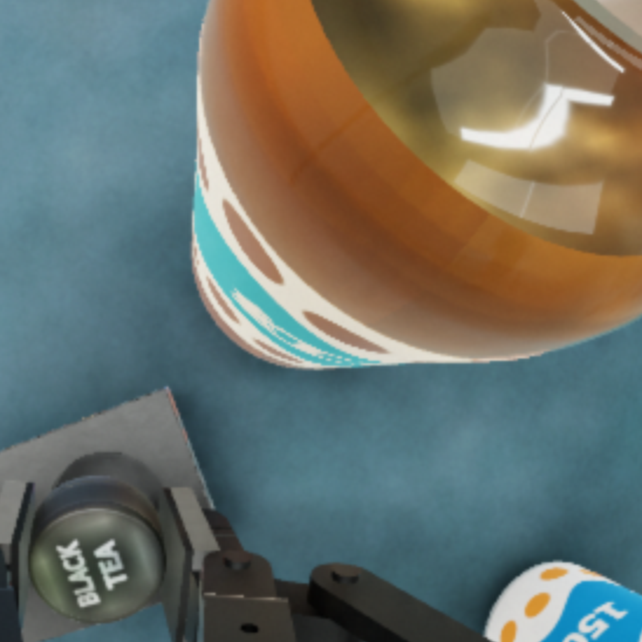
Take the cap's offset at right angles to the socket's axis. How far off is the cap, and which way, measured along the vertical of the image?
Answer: 2 mm toward the bottom
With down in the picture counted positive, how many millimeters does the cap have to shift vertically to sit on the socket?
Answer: -2 mm
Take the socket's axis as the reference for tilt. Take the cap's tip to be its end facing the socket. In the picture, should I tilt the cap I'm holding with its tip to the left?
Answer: No
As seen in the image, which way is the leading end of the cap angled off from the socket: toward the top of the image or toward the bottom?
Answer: top
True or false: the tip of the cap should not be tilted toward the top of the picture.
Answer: True
